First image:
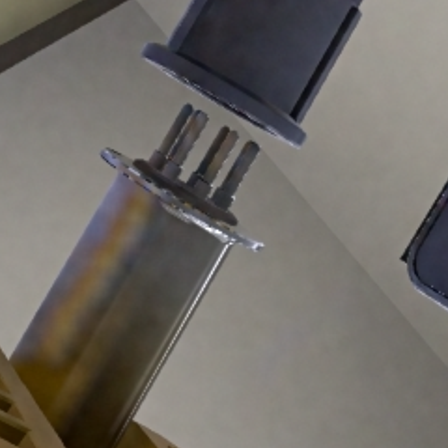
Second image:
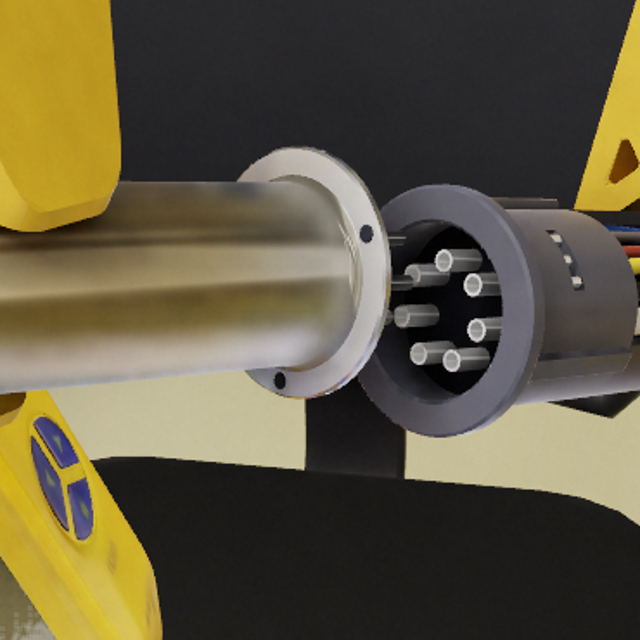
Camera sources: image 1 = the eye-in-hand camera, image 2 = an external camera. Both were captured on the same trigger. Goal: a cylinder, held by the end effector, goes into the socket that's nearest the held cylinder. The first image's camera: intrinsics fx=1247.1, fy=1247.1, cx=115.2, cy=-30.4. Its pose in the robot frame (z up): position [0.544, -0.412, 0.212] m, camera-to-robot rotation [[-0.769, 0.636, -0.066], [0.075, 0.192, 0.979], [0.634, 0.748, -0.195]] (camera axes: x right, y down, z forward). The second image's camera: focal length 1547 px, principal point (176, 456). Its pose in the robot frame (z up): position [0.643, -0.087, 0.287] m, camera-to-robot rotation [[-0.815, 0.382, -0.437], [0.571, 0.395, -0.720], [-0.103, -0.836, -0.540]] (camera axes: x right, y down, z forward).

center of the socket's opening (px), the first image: (218, 101)
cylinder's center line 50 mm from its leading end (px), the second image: (32, 286)
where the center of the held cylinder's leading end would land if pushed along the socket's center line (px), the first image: (233, 108)
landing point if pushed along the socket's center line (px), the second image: (390, 269)
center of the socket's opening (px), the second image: (430, 312)
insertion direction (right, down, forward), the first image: [0.51, -0.85, 0.08]
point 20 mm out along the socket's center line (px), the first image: (156, 209)
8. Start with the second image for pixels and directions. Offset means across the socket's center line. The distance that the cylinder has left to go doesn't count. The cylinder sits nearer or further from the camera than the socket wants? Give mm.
Further, 6 mm.
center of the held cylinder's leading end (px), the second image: (374, 270)
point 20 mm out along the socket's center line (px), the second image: (308, 320)
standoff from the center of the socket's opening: 3 mm
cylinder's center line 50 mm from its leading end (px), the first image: (59, 407)
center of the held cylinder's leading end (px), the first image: (224, 124)
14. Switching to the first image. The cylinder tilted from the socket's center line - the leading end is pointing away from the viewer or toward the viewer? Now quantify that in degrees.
toward, 1 degree
